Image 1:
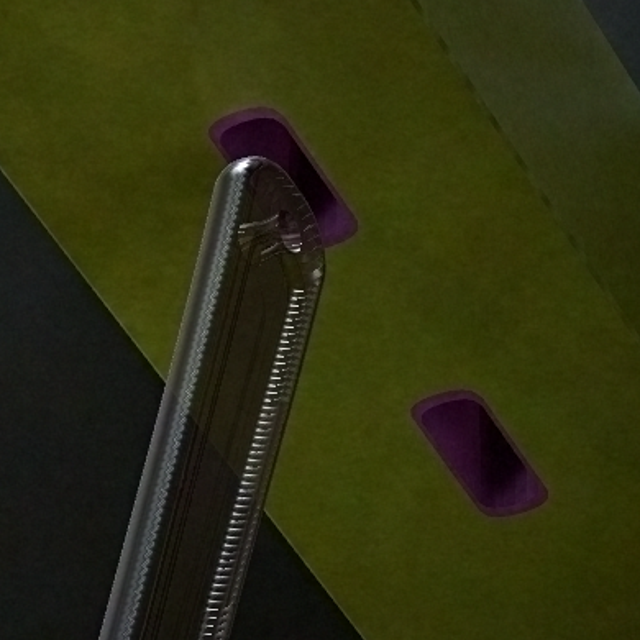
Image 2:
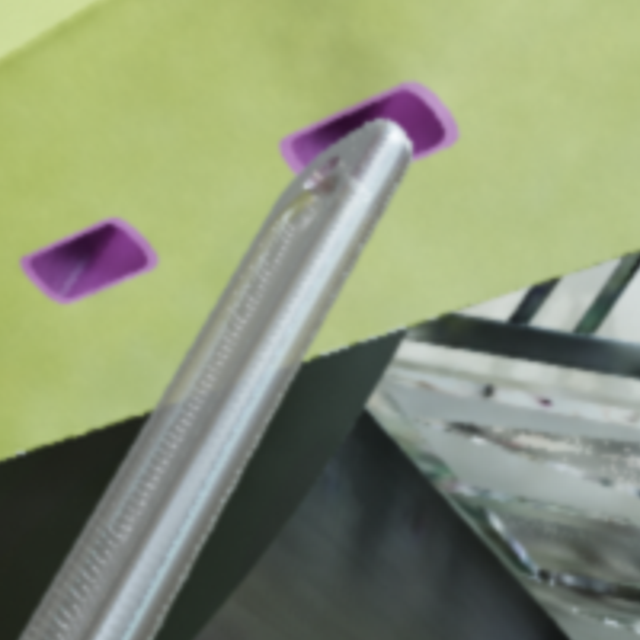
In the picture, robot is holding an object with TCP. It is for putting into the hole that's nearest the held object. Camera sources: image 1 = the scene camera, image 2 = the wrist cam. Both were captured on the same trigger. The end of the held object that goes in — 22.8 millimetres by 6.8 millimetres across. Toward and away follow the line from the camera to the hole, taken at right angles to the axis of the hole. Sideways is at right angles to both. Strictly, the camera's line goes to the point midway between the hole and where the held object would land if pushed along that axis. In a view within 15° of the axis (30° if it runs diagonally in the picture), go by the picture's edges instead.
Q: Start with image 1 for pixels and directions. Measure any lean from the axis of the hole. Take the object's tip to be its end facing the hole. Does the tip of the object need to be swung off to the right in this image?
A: No.

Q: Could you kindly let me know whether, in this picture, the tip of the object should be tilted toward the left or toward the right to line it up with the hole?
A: The tip should be tilted toward the left.

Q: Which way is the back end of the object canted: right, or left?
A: It's canted left.

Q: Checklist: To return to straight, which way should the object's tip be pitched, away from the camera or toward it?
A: The tip should be pitched 6° toward the camera.

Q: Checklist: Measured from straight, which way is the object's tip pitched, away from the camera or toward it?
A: The tip is pitched 6° away from the camera.

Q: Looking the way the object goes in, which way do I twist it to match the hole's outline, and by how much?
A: Clockwise, 4°

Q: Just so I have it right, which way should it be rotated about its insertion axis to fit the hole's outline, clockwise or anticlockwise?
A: Clockwise

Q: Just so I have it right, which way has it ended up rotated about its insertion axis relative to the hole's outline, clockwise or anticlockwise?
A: Anticlockwise
